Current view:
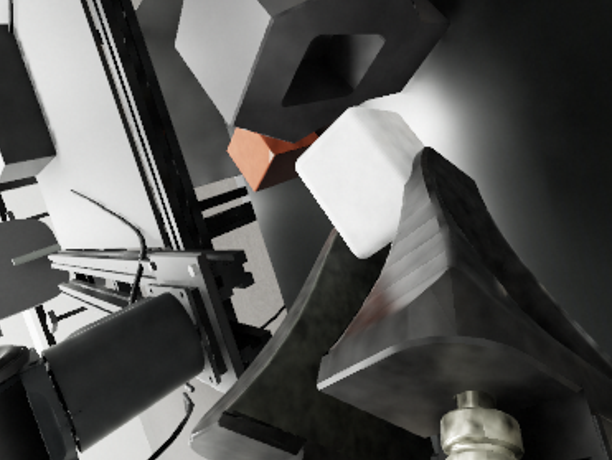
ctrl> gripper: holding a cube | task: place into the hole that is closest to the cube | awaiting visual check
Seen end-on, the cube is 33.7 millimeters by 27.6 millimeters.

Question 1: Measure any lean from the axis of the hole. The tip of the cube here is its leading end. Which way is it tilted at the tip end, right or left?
right
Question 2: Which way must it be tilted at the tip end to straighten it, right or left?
left
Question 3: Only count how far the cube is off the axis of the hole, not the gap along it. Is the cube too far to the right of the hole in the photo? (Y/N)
N
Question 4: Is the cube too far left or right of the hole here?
left
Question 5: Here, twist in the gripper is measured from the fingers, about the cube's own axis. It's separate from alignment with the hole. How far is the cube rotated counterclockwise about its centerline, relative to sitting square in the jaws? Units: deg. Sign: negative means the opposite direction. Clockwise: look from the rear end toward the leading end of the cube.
-9
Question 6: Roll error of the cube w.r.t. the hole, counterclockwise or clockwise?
clockwise
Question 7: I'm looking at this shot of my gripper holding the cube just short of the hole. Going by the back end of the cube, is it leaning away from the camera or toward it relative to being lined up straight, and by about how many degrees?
Away from the camera, 3°
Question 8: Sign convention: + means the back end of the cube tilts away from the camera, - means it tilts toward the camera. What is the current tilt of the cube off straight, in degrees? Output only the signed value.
+3
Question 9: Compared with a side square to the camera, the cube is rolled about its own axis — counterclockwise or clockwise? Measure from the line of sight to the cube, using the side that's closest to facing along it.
counterclockwise
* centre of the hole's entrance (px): (335, 70)
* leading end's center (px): (346, 134)
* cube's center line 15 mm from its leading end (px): (374, 171)
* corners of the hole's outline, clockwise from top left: (313, 34), (390, 34), (351, 95), (278, 108)
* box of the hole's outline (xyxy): [278, 34, 390, 108]
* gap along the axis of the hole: 20.0 mm
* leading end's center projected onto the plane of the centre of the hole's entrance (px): (311, 89)
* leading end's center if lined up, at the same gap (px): (372, 113)
